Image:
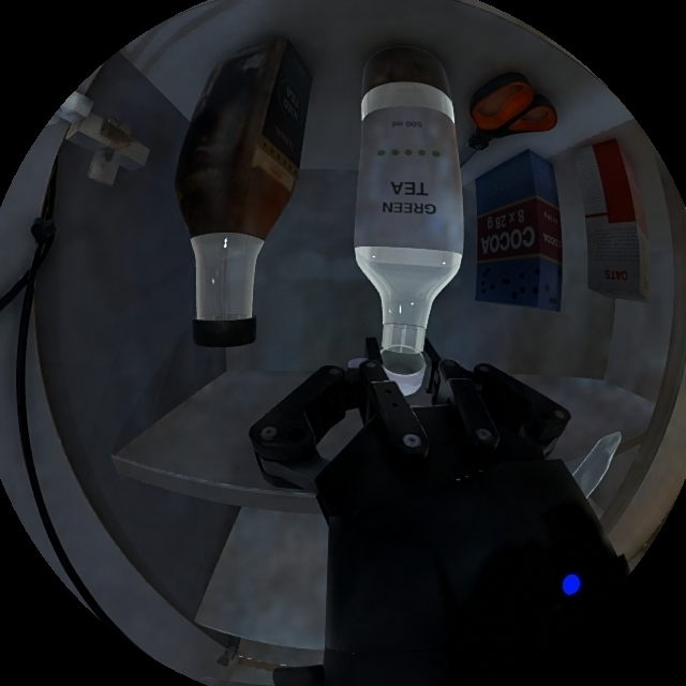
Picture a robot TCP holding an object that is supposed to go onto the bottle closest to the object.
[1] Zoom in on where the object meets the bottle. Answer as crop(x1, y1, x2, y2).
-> crop(340, 310, 450, 420)
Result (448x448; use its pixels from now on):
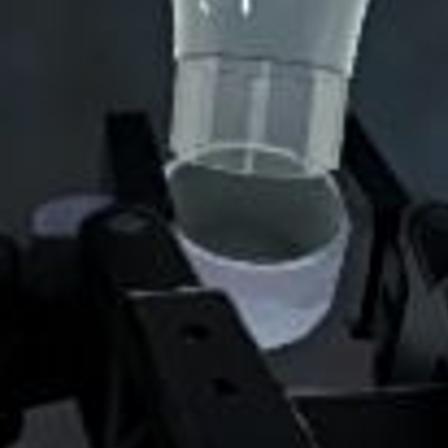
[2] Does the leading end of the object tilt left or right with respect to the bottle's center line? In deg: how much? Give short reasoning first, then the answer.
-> Leading end at (252, 202)
10 mm back along its center line: (243, 252)
If it were straight, that would be at (244, 266)
The difference has a component of 2.7 px left
At about 6.51 px/mm, that's 2.7 / 6.51 = 0.4 mm
Its back end leans asin(0.4 / 10) = 2° that way, so its leading end points right
Answer: 2° right
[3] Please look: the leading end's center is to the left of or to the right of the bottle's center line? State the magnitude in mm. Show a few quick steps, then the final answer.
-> Leading end at (252, 202), bottle at (253, 158)
Gap along the axis ≈ 6.5 mm
Pushed straight on, it lands at (257, 158)
Its miss has a component of 3.5 px right
Scale that way ≈ 6.74 px/mm
Offset = 3.5 / 6.74 = 0.5 mm
Answer: 0.5 mm right
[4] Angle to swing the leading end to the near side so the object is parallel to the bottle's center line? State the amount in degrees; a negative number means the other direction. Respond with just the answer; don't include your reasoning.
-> -25
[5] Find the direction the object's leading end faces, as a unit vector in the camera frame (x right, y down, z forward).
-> [-0.01, -0.81, -0.58]
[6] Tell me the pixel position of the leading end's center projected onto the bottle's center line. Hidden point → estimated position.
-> (249, 201)
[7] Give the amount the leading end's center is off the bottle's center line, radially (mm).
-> 0.5
